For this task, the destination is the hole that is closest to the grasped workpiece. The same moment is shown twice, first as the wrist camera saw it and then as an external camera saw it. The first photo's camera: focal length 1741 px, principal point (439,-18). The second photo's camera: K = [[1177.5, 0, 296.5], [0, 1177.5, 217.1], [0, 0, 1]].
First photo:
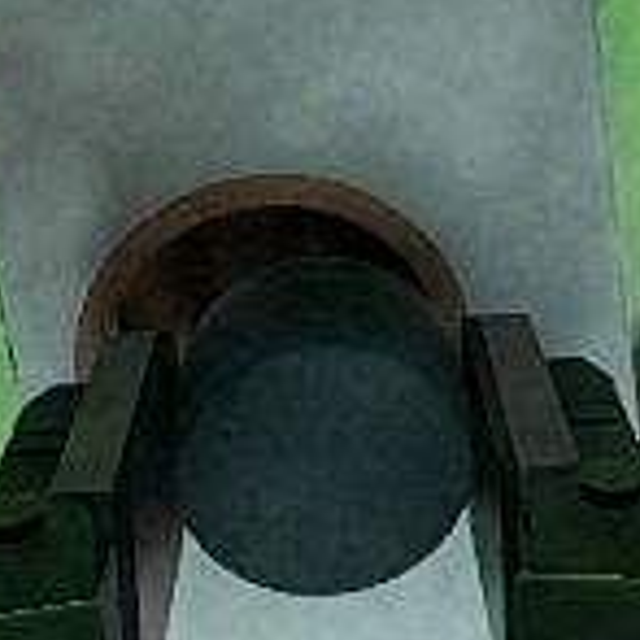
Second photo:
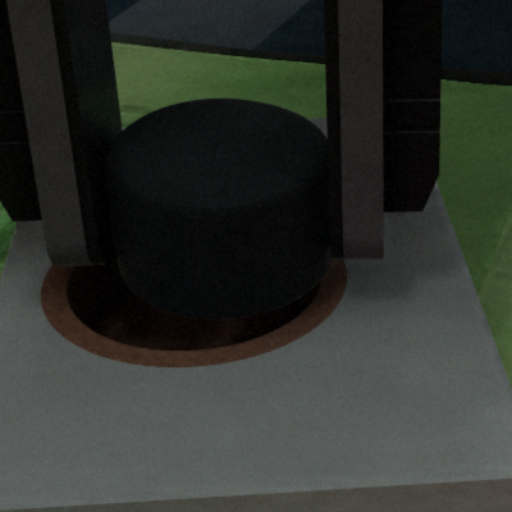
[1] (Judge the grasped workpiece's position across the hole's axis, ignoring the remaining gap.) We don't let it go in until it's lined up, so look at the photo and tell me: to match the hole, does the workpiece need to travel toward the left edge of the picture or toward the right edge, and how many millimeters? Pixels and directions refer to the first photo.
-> Toward the left edge, 5 mm
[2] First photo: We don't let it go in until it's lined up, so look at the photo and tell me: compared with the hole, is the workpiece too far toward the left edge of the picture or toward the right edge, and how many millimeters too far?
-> Toward the right edge, 5 mm
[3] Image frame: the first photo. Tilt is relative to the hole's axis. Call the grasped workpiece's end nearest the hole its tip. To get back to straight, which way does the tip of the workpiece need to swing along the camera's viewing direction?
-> Away from the camera
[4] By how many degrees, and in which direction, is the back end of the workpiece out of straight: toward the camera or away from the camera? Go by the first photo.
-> 5°, away from the camera
